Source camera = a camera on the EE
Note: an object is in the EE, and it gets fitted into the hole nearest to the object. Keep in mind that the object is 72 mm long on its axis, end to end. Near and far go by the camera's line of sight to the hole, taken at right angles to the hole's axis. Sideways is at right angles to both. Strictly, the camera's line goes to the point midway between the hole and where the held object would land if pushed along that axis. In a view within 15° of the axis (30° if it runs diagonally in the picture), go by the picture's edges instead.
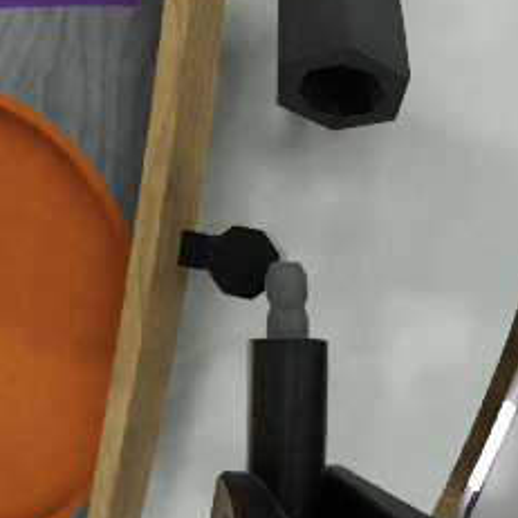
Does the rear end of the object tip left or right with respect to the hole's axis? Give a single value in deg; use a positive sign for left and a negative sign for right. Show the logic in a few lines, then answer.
Leading end at (285, 263)
30 mm back along its center line: (286, 427)
If it were straight, that would be at (268, 425)
The difference has a component of 17.3 px right
At about 5.48 px/mm, that's 17.3 / 5.48 = 3.2 mm
Its rear end leans asin(3.2 / 30) = 6° that way, so its leading end points left
Final answer: -6
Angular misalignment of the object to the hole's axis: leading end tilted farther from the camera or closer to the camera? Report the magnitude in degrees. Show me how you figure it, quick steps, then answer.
If it were straight, the object would be seen about 68° from end-on
It's seen about 81° from end-on
Its rear end leans 81 - 68 = 13° farther from the camera, so its leading end points closer to the camera
Final answer: closer, 13°
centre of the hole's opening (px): (341, 92)
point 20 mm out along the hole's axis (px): (342, 171)
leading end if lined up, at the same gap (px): (339, 276)
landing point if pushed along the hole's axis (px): (293, 78)
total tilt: 14°
